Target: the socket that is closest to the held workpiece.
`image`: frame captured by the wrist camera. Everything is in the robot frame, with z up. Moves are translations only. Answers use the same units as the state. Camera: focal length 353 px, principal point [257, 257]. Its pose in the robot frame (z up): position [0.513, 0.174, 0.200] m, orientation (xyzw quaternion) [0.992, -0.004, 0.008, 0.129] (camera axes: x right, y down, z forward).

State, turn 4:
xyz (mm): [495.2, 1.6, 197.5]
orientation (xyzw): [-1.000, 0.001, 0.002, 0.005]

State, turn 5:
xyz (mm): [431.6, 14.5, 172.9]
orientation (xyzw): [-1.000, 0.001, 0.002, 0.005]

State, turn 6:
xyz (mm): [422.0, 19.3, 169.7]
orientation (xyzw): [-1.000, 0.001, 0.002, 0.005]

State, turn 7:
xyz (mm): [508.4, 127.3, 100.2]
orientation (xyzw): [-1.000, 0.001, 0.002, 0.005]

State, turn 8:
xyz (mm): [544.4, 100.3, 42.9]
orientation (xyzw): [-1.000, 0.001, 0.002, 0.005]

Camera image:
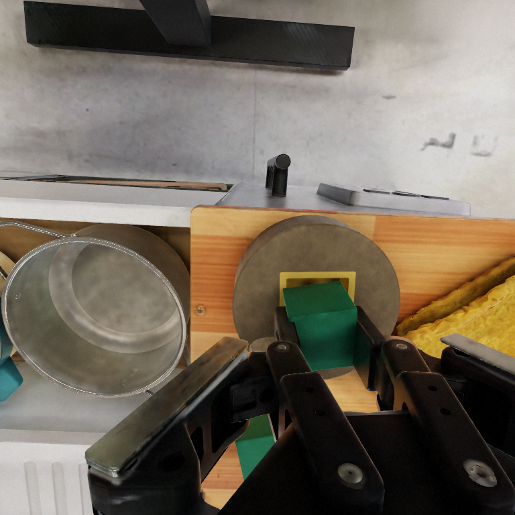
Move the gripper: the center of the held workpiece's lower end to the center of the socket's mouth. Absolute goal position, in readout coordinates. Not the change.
[546.2, 100.9, 41.2]

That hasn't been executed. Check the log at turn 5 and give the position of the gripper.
[431.6, 14.5, 172.9]
